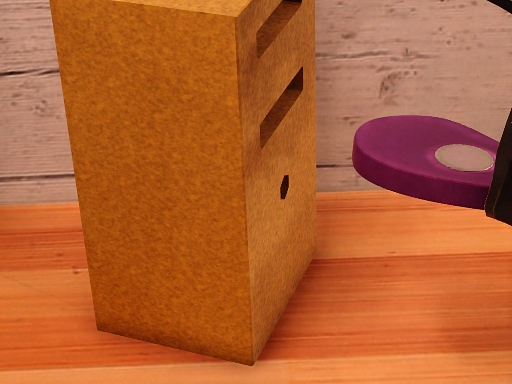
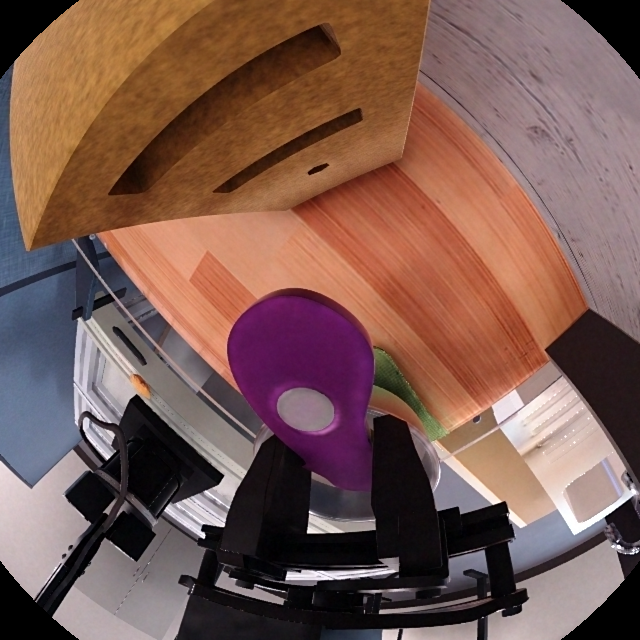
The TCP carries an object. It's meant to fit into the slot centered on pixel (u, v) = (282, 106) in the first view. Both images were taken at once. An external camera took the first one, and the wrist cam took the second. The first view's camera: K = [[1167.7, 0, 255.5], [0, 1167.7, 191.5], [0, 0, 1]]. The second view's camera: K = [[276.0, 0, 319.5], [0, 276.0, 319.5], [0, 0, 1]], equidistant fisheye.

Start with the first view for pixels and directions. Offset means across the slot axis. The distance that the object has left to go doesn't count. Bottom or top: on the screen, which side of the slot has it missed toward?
bottom
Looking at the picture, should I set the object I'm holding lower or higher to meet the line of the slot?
higher
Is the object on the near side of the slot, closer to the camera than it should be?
Yes
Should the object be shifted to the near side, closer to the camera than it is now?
No
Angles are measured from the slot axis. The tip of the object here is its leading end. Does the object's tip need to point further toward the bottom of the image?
Yes
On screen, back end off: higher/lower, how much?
Lower, 3°
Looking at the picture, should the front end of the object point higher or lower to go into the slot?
lower
